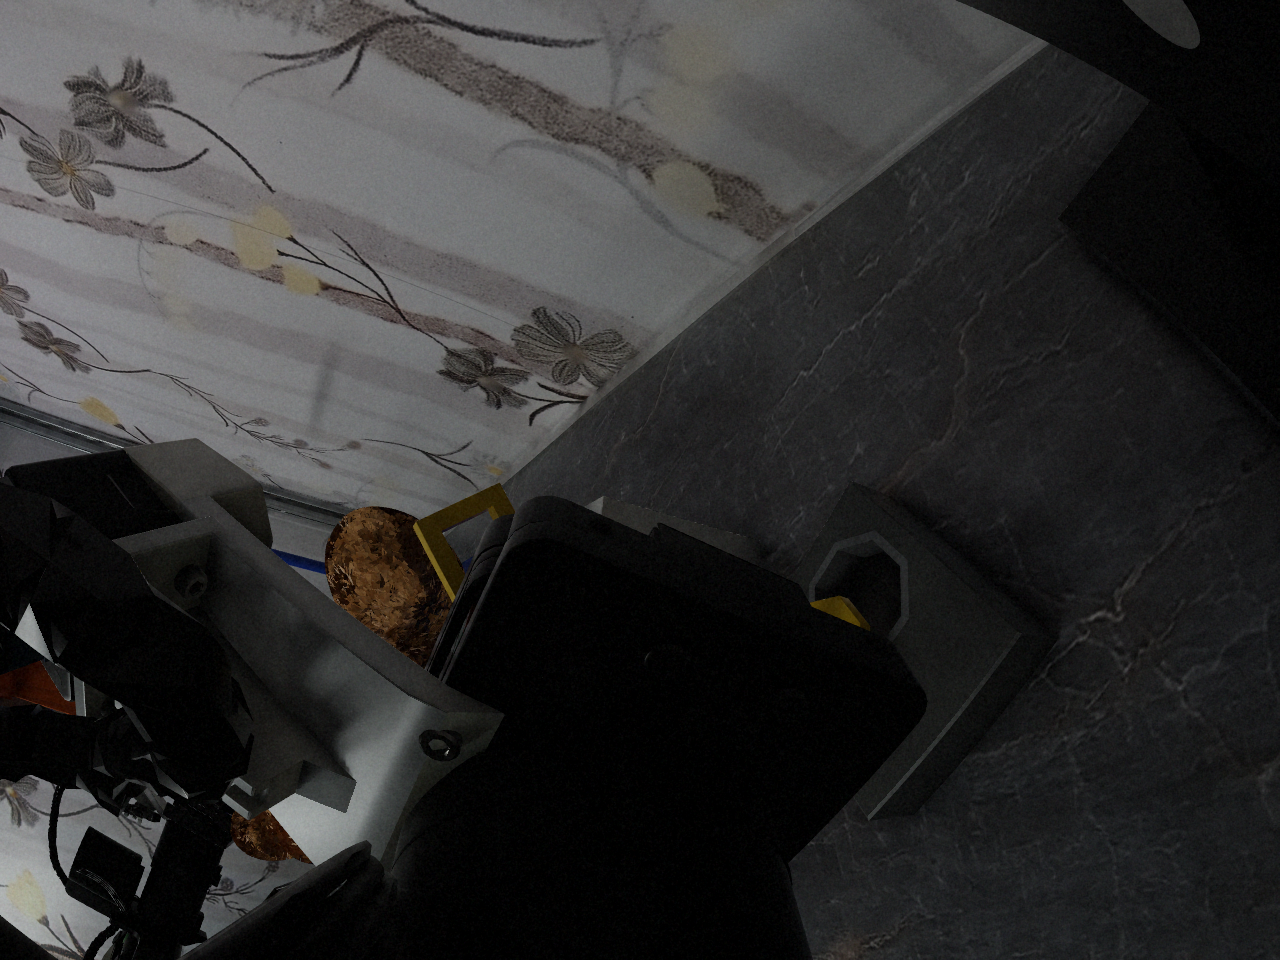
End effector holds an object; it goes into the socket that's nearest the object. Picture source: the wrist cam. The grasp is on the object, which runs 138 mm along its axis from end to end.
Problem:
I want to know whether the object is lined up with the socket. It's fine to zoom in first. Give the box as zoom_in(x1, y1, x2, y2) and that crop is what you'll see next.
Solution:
zoom_in(570, 470, 1010, 910)
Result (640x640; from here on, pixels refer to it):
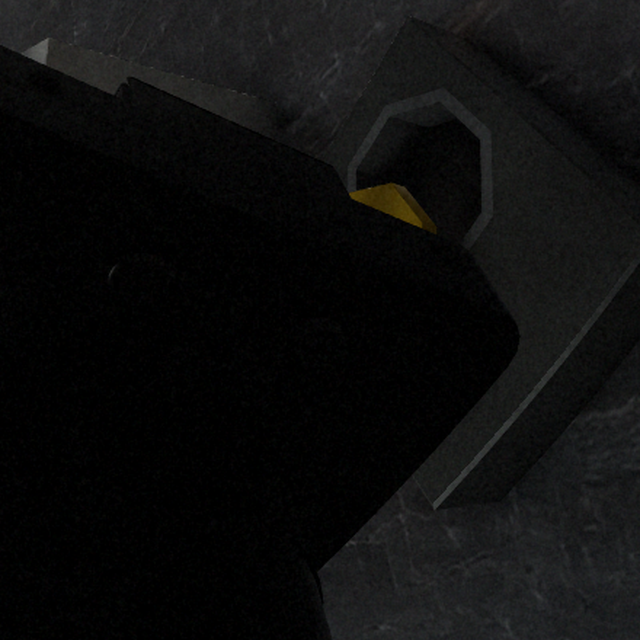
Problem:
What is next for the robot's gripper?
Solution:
Swing the object's rear end 5° down in the image and 4° closer to the camera, pivoting on its leading end. Shift the object 20.3 mm up in the image and 1.8 mm closer to the camera. Then push it straight in.
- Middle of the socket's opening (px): [414, 189]
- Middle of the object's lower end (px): [374, 271]
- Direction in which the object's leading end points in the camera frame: [0.86, 0.35, 0.36]
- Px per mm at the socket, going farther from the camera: 3.1
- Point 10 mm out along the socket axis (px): [386, 183]
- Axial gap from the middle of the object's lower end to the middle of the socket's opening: 5.9 mm
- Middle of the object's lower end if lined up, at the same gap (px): [398, 185]
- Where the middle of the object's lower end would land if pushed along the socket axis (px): [392, 273]
